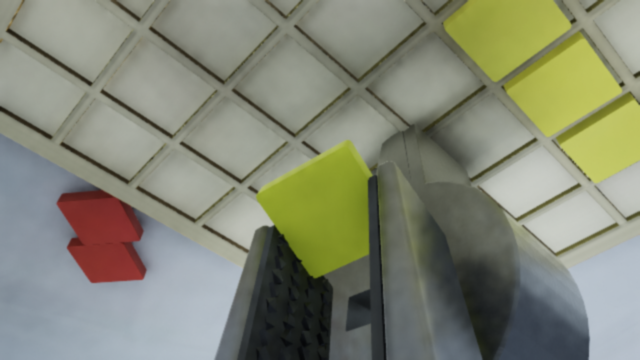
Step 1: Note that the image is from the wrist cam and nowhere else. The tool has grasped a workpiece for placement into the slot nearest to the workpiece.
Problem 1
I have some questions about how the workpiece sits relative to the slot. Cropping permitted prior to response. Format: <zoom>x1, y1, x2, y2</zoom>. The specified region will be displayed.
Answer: <zoom>190, 50, 500, 360</zoom>
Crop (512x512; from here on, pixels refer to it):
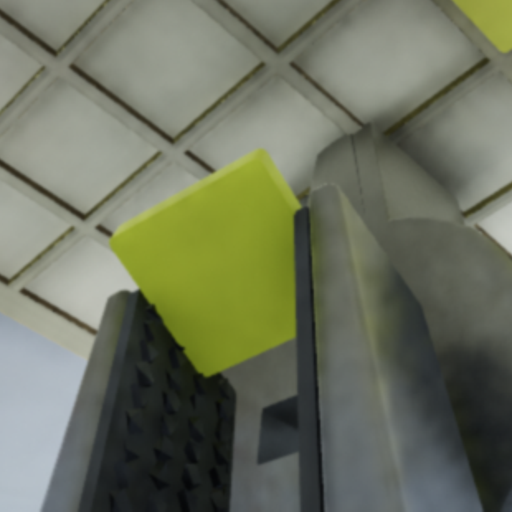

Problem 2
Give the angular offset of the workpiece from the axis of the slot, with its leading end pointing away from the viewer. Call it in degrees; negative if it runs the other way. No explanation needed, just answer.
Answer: -10

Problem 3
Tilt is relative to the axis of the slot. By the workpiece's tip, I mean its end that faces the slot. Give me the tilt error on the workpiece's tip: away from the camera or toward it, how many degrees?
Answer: Toward the camera, 10°

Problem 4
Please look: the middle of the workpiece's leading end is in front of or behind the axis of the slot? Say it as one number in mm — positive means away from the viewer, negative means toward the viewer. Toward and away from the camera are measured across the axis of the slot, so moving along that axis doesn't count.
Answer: -3

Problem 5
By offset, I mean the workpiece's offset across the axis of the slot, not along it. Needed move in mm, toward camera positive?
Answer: -3 mm

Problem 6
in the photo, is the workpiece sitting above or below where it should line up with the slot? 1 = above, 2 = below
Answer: 1

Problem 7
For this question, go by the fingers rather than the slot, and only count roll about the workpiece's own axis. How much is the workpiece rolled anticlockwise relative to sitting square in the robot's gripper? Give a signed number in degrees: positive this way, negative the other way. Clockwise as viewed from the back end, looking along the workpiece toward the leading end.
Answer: +1

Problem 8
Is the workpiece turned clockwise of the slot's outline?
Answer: No.

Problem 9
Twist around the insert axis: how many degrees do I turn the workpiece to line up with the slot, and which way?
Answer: 14°, clockwise

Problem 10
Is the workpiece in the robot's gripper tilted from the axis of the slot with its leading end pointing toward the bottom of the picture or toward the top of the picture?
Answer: down
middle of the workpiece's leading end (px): (278, 337)
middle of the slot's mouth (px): (329, 410)
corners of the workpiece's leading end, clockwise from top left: (209, 361), (356, 293), (355, 310), (202, 380)
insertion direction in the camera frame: [0.72, 0.53, 0.45]
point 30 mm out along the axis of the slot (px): (186, 319)
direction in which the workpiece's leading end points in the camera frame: [0.53, 0.81, 0.24]
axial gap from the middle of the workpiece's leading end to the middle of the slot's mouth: 17 mm
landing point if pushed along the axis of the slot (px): (356, 389)
